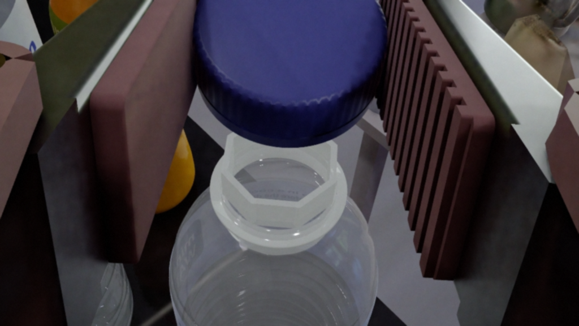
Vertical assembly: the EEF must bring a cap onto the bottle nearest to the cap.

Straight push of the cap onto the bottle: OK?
No. Swing the cap's back end 10 degrees away from the camera, pivoting on its lower end. Move the cap 3.3 mm away from the camera. Then guide it straight on.

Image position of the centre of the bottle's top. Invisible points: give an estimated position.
(280, 158)

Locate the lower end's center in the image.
(287, 68)

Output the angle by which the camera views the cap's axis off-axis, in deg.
36

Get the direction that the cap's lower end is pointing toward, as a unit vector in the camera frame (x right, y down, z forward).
[-0.05, 0.46, 0.89]

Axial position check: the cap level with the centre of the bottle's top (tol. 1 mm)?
no

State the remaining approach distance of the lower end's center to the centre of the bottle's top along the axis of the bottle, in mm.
29.7 mm

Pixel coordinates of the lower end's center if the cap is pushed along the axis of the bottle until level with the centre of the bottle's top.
(281, 170)

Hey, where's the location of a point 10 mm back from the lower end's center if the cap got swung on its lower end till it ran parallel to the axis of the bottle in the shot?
(290, 22)

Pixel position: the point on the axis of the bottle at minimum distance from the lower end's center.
(286, 54)
